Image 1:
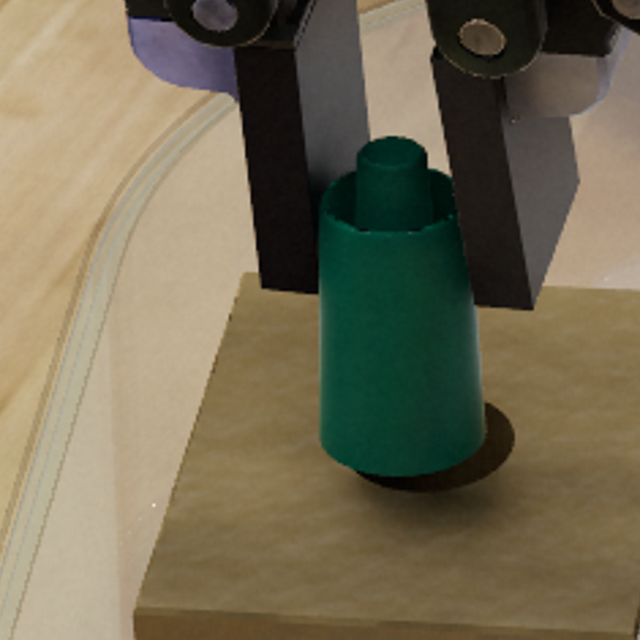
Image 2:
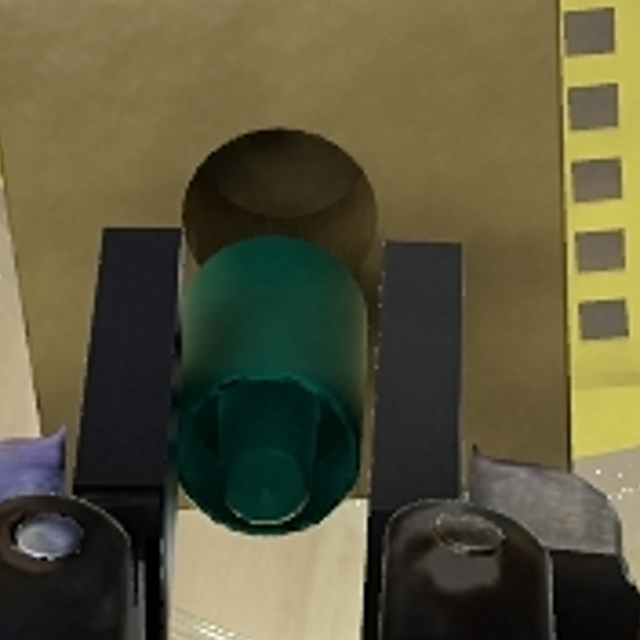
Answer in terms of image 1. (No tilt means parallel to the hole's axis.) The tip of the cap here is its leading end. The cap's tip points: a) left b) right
a
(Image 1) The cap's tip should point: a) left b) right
b
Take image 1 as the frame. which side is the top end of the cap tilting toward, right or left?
right
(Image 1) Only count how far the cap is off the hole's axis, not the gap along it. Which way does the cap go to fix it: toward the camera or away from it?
Away from the camera, 7.9 mm.
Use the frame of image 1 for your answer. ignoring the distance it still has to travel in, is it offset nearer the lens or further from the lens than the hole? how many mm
nearer the lens, 7.9 mm
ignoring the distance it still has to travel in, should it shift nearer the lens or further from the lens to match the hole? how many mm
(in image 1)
further from the lens, 7.9 mm
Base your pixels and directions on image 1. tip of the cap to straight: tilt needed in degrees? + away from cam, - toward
+4.4°
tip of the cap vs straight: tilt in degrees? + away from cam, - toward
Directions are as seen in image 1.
-4.4°
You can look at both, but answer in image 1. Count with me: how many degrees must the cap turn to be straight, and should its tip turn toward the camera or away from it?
4.4 degrees, away from the camera.
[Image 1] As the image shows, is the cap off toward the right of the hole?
No
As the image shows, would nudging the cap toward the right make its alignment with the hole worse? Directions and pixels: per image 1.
No
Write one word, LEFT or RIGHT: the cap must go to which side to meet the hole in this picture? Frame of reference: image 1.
RIGHT
